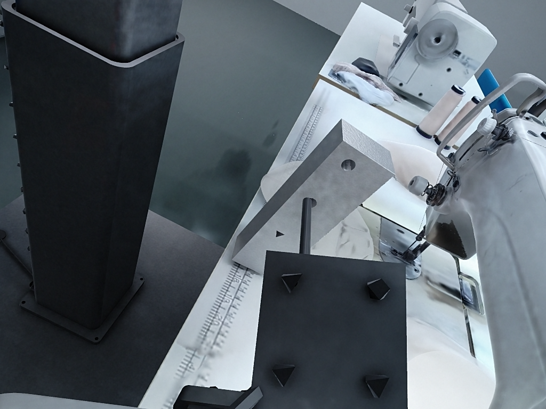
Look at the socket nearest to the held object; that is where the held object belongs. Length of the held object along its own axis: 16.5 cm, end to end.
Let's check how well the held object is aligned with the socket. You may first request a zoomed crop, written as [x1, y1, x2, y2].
[270, 150, 370, 250]
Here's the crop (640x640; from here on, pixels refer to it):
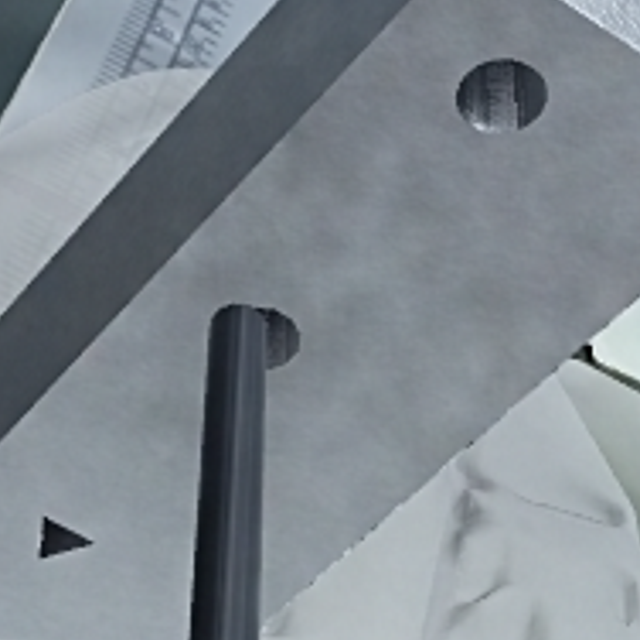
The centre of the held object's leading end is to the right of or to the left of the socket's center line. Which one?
Left
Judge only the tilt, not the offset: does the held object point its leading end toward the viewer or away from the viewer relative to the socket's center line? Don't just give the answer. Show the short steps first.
If it were straight, the held object would be seen about 41° from end-on
It's seen about 29° from end-on
Its tail end leans 41 - 29 = 12° toward the viewer, so its leading end points away from the viewer
=> Away
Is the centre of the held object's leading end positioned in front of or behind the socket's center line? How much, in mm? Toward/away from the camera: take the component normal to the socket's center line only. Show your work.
Leading end at (237, 328), socket at (258, 339)
Gap along the axis ≈ 14.8 mm
Pushed straight in, it lands at (242, 252)
Its miss has a component of 86.0 px toward the viewer
Scale that way ≈ 6.0 px/mm
Offset = 86.0 / 6.0 = 14.3 mm
=> 14.3 mm in front
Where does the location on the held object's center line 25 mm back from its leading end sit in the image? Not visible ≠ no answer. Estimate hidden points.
(233, 438)
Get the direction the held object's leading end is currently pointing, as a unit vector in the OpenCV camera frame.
[0.10, -0.50, 0.86]
